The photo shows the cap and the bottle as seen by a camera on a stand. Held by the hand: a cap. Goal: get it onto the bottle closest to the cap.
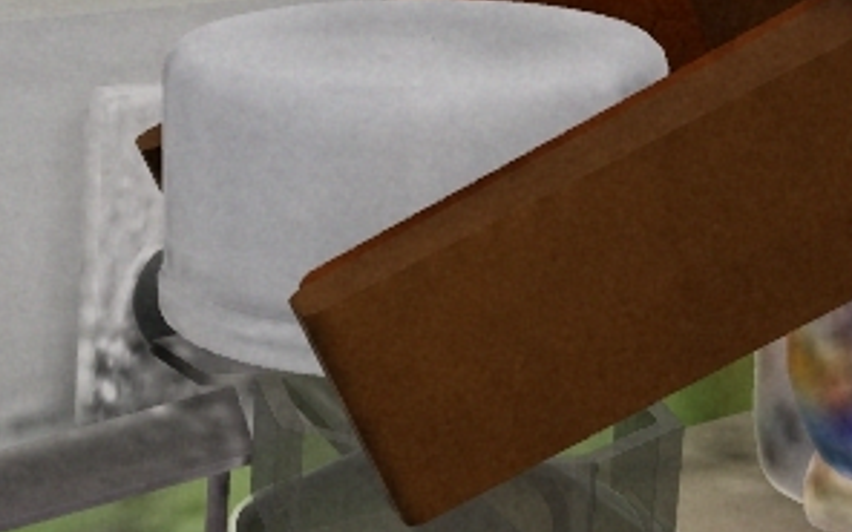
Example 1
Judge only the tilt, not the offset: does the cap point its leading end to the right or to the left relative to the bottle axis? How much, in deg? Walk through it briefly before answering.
Leading end at (417, 304)
10 mm back along its center line: (416, 140)
If it were straight, that would be at (427, 139)
The difference has a component of 11.0 px to the left
At about 17.15 px/mm, that's 11.0 / 17.15 = 0.6 mm
Its rear end leans asin(0.6 / 10) = 3° that way, so its leading end points to the right
So: 3° right
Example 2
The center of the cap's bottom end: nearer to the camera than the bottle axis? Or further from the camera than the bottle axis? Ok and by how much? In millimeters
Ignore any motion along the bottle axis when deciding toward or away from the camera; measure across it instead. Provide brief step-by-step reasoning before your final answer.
Leading end at (417, 304), bottle at (467, 400)
Gap along the axis ≈ 4.2 mm
Pushed straight on, it lands at (413, 373)
Its miss has a component of 23.6 px further from the camera
Scale that way ≈ 4.82 px/mm
Offset = 23.6 / 4.82 = 4.9 mm
So: 4.9 mm further
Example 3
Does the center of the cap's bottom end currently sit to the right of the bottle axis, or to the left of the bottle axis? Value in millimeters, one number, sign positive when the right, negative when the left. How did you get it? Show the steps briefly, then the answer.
Leading end at (417, 304), bottle at (467, 400)
Gap along the axis ≈ 4.2 mm
Pushed straight on, it lands at (413, 373)
Its miss has a component of 55.6 px to the left
Scale that way ≈ 17.04 px/mm
Offset = 55.6 / 17.04 = 3.3 mm
So: -3.3
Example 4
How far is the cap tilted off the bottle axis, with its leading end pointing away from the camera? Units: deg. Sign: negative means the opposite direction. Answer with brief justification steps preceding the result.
If it were straight, the cap would be seen about 75° from end-on
It's seen about 74° from end-on
Its rear end leans 75 - 74 = 1° nearer to the camera, so its leading end points further from the camera
So: 1
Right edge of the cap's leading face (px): (675, 305)
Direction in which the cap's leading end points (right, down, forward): [0.01, 0.97, 0.26]
